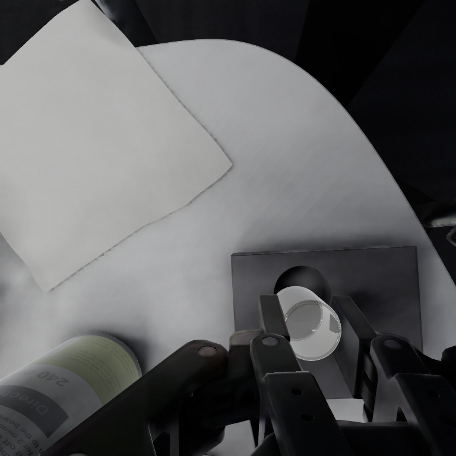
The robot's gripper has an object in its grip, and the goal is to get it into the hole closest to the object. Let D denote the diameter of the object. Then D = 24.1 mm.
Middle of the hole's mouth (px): (302, 294)
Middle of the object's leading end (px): (295, 313)
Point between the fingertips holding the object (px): (302, 316)
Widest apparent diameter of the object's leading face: 55 px
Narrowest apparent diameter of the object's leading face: 54 px
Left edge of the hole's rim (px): (273, 293)
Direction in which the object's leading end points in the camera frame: [0.00, 0.02, 1.00]
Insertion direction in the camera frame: [0.06, 0.02, 1.00]
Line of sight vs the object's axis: 14°
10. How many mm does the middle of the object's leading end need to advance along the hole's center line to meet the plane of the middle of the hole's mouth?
Can't tell exactly from nearly end-on: about 0 to 5 mm. A side view would help.
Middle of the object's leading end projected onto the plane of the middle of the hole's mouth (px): (295, 312)
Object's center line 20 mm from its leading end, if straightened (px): (300, 323)
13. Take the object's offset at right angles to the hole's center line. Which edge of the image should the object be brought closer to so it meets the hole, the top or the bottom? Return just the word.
top
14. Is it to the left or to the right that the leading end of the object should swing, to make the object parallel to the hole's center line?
Right
